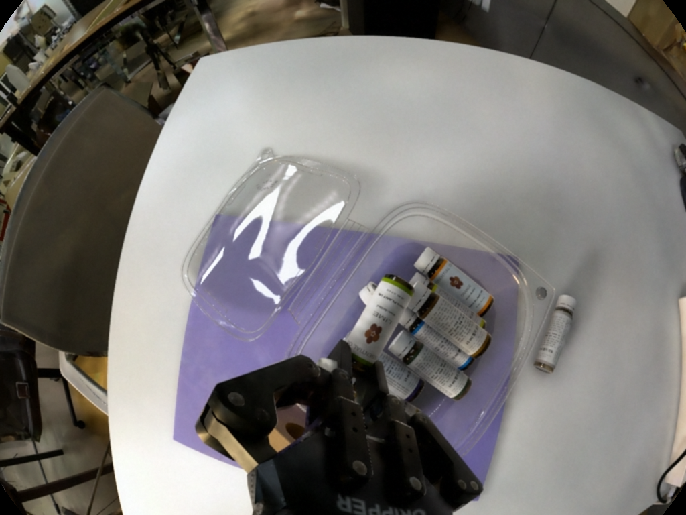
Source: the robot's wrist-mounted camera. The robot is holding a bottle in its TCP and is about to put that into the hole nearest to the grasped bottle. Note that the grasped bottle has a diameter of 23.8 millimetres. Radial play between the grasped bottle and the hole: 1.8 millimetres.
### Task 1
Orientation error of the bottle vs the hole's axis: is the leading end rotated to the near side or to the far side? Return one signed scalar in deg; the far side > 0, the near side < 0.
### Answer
1
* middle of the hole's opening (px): (302,434)
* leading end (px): (348,372)
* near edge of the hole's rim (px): (297,441)
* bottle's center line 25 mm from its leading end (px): (367,340)
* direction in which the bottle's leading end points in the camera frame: [-0.51, 0.84, -0.18]
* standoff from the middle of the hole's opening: 56.5 mm
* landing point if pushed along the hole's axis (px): (303,437)
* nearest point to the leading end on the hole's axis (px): (346,370)
